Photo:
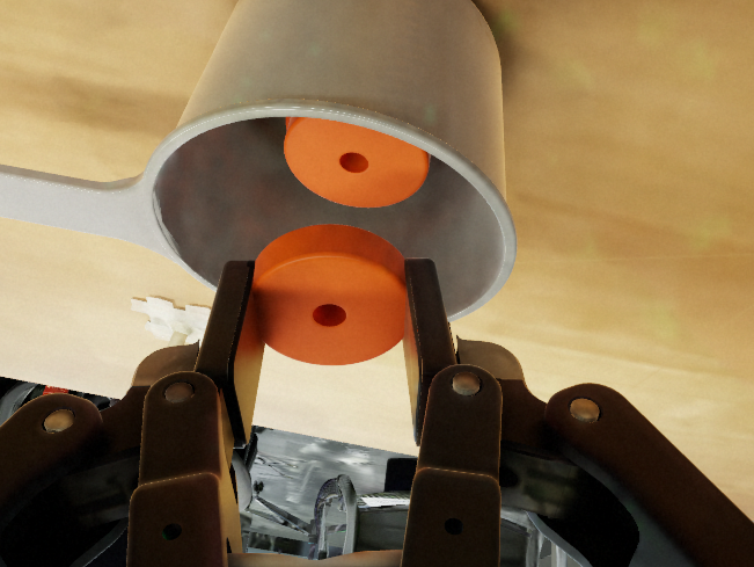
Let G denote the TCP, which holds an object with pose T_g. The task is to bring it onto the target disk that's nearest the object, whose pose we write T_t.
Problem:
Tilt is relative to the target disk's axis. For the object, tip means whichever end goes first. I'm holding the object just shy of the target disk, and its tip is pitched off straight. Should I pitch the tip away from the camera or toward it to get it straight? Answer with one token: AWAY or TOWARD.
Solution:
TOWARD

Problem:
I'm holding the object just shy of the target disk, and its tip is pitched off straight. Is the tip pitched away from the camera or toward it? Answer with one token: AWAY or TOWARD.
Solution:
AWAY

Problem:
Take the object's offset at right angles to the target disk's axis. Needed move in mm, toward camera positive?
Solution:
3 mm

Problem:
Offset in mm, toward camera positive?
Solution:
-3 mm

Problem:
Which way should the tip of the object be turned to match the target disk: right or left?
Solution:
Right

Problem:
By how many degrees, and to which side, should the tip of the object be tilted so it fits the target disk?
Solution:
7° to the right

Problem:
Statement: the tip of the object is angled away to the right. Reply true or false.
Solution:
false
